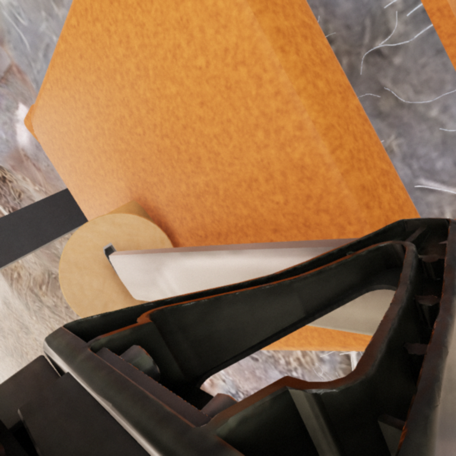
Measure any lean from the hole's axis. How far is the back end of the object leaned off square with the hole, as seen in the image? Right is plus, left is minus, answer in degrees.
19°

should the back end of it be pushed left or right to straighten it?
left

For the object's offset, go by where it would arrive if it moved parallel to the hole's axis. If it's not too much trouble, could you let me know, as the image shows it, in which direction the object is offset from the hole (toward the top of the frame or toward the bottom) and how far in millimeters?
Toward the bottom of the frame, 4 mm

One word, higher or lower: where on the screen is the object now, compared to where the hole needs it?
lower
